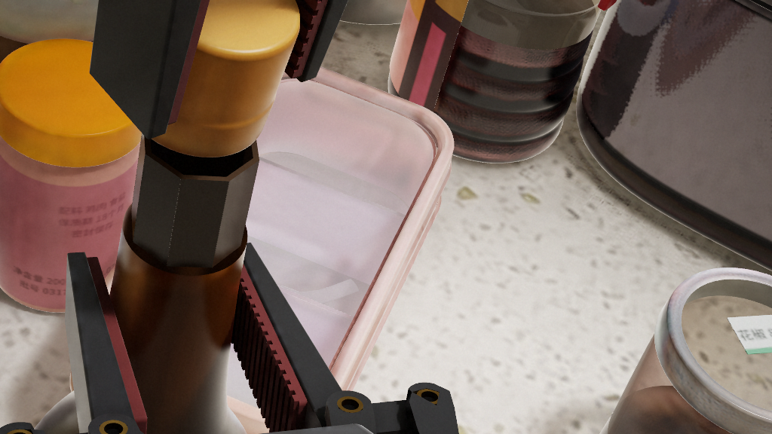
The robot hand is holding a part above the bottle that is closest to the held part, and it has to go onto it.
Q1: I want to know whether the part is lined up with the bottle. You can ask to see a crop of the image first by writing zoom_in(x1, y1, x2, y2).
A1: zoom_in(10, 0, 340, 330)
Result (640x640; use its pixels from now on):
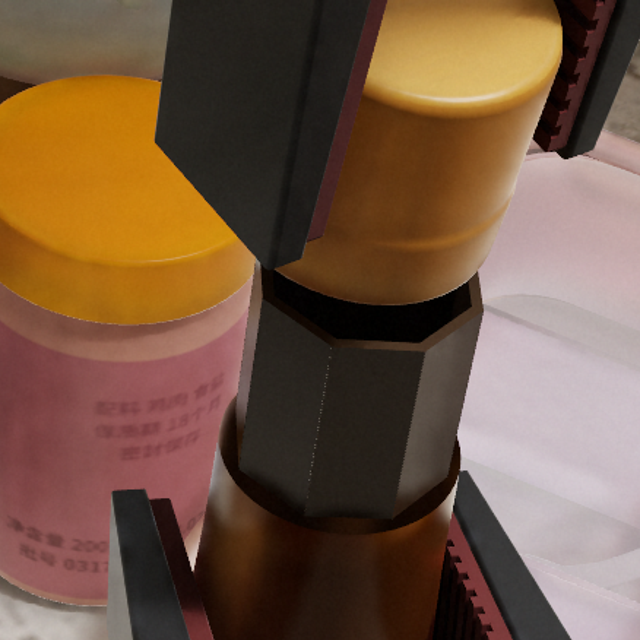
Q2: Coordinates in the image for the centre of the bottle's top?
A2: (370, 272)
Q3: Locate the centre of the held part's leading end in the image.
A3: (359, 205)
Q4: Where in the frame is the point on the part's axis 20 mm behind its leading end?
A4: (395, 81)
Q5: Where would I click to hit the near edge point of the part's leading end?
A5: (341, 302)
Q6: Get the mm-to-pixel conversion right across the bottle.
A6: 8.4
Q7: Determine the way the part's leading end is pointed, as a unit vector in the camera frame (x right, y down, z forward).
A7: [-0.31, 0.64, 0.70]
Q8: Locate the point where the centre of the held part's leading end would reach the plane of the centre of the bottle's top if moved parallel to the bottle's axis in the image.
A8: (351, 251)
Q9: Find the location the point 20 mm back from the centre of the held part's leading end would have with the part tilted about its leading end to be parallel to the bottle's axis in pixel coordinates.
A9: (380, 70)
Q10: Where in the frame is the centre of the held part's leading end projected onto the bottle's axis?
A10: (379, 225)
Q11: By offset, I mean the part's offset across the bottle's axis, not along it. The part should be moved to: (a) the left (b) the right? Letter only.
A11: b
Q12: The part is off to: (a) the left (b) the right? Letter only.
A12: a
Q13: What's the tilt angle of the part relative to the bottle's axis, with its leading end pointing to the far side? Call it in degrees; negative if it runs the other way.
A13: 4
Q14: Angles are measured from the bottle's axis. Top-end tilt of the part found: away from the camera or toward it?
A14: The top end is tilted 4° toward the camera.
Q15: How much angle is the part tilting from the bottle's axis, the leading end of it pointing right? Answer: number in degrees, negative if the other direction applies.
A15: -5
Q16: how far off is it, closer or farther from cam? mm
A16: farther, 3 mm
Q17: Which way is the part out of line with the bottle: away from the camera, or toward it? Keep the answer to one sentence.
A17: It is out of line away from the camera.
